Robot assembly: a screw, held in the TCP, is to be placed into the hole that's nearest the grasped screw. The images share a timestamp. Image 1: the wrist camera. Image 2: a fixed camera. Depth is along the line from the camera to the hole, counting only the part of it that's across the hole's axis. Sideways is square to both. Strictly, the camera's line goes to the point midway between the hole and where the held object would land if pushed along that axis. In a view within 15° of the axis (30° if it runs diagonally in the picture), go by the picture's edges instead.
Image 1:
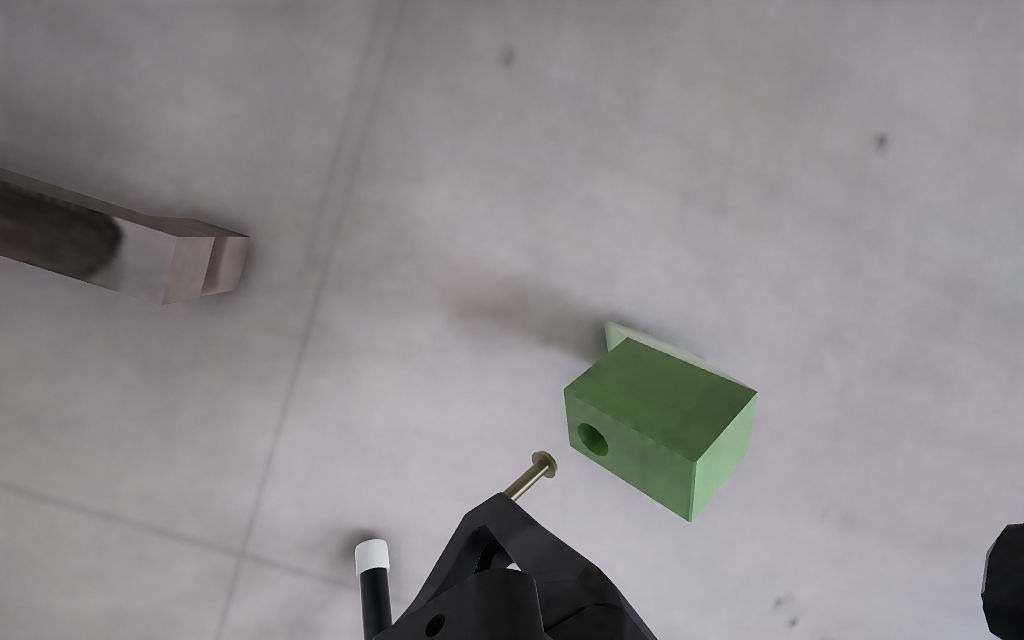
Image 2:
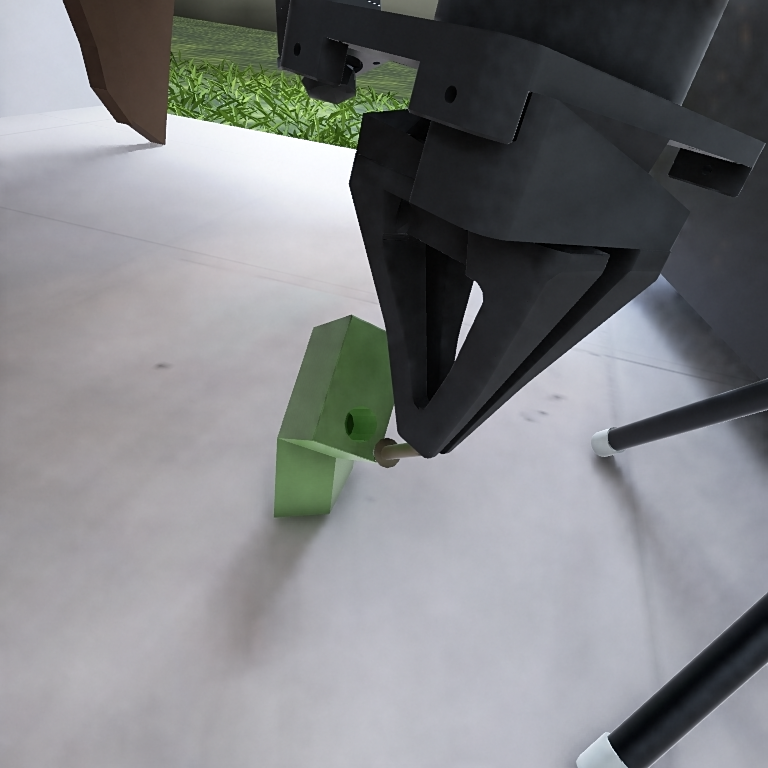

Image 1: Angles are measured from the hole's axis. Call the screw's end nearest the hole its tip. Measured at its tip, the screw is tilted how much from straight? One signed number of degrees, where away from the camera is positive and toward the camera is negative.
+8°
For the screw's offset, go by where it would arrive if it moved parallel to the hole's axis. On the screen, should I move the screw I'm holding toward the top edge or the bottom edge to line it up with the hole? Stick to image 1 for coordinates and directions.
bottom
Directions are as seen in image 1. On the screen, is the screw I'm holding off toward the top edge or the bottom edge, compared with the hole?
top
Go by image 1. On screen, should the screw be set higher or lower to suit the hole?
lower
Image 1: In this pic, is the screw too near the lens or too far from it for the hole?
Too far
